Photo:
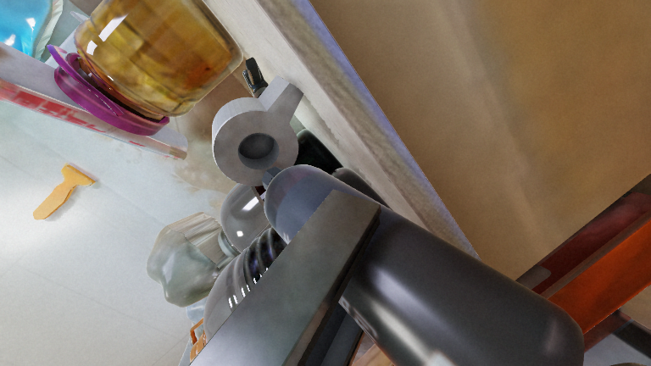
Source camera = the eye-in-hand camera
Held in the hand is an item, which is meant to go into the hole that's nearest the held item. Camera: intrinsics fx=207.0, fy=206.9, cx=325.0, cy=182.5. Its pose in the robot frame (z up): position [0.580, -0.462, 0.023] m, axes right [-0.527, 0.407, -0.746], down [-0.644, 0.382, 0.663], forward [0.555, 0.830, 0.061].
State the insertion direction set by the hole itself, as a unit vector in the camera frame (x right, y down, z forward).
[-0.42, -0.54, 0.73]
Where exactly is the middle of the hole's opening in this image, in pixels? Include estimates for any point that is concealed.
(259, 152)
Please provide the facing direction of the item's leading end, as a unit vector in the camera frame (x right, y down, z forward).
[-0.65, -0.41, 0.64]
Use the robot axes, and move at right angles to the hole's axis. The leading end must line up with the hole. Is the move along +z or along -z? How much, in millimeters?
5 mm -z
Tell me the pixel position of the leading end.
(273, 178)
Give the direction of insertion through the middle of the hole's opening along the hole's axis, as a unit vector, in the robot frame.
[0.97, 0.23, 0.00]
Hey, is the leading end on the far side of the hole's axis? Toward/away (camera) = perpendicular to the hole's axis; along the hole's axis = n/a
yes
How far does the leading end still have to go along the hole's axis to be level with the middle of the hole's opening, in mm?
19 mm
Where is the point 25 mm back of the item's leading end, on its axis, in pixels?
(291, 192)
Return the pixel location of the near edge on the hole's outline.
(251, 134)
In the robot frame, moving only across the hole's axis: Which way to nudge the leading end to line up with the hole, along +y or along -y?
-y
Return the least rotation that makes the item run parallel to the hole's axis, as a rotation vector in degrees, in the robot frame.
[-3, 14, 7]
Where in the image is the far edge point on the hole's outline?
(266, 167)
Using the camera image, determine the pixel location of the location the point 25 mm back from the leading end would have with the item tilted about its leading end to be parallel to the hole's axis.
(282, 197)
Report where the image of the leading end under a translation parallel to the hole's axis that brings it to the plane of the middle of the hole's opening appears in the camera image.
(268, 166)
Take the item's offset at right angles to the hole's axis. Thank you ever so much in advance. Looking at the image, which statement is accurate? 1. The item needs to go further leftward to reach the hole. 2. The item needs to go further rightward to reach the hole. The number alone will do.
1
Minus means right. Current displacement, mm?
-2 mm
